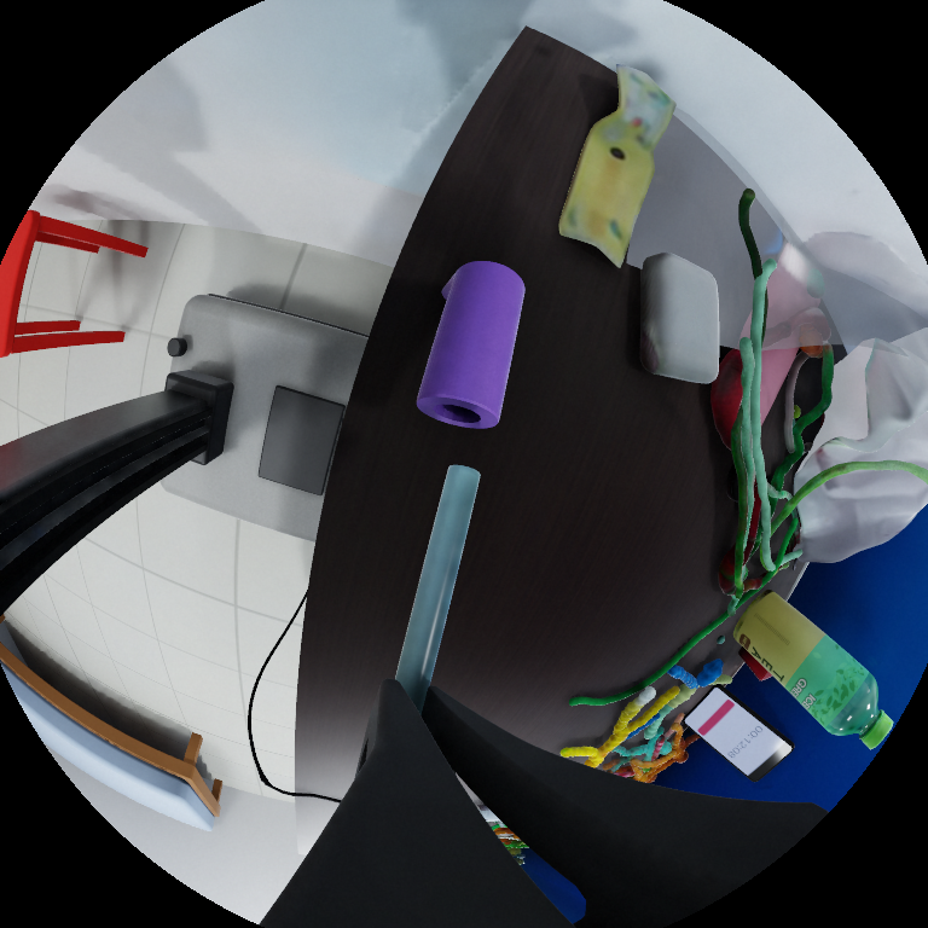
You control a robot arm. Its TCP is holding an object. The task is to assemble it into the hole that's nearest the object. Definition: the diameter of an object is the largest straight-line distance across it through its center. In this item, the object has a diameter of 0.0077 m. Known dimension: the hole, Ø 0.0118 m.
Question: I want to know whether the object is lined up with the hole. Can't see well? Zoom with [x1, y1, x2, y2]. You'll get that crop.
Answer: [290, 340, 560, 610]
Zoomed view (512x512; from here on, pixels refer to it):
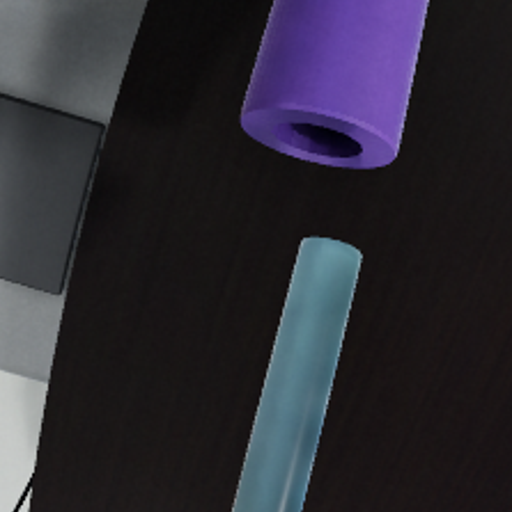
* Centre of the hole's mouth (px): (317, 140)
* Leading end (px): (331, 249)
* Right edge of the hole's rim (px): (363, 151)
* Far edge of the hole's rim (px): (315, 154)
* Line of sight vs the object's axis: 72 degrees
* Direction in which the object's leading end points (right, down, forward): [0.23, -0.92, 0.33]
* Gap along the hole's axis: 12.7 mm
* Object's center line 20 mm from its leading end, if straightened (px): (295, 408)
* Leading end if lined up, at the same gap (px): (293, 238)
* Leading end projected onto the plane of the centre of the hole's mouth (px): (353, 153)
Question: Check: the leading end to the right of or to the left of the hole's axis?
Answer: Right
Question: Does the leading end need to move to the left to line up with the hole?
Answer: Yes
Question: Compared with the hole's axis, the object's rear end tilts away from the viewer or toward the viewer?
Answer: Toward
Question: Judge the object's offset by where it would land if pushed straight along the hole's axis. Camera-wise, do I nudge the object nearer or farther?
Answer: nearer
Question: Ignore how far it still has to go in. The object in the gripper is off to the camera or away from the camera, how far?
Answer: Away from the camera, 1.8 mm.
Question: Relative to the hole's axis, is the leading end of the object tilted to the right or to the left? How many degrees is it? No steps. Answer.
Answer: 1 degree right
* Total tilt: 9 degrees
